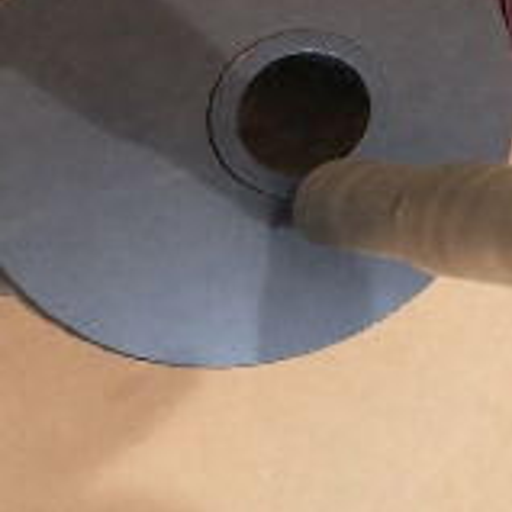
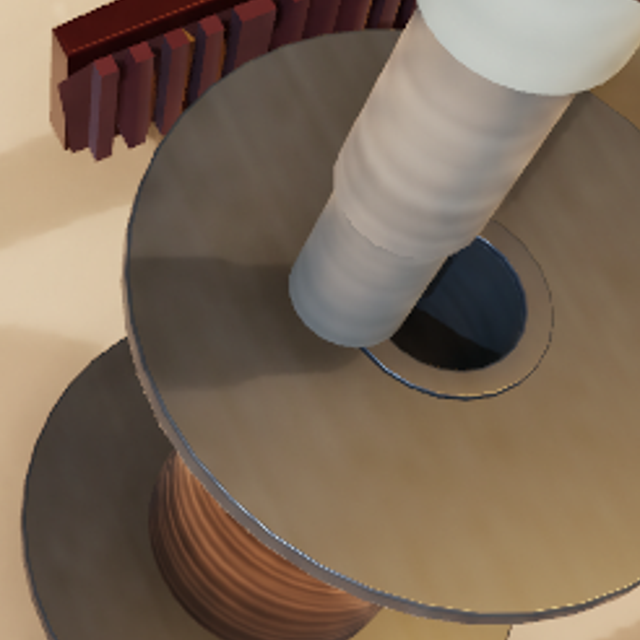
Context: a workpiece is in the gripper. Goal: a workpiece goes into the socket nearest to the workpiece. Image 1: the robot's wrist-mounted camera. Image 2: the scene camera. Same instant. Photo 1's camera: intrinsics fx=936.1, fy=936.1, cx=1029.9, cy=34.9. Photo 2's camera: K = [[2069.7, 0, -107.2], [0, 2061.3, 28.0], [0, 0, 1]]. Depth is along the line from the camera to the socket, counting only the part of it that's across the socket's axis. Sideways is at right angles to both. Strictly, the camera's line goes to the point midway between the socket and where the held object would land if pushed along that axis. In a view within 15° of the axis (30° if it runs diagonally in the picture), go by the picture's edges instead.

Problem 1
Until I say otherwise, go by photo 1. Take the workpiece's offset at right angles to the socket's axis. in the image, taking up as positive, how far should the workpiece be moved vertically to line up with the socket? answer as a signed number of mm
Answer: +9.6 mm
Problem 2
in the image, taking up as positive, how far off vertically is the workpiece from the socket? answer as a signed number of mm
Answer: -9.6 mm
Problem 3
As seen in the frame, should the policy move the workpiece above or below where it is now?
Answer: Above
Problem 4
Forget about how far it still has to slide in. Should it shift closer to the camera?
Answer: Yes
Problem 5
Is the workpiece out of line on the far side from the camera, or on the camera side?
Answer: On the far side from the camera, 3.4 mm.
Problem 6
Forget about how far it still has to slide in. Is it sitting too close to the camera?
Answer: No
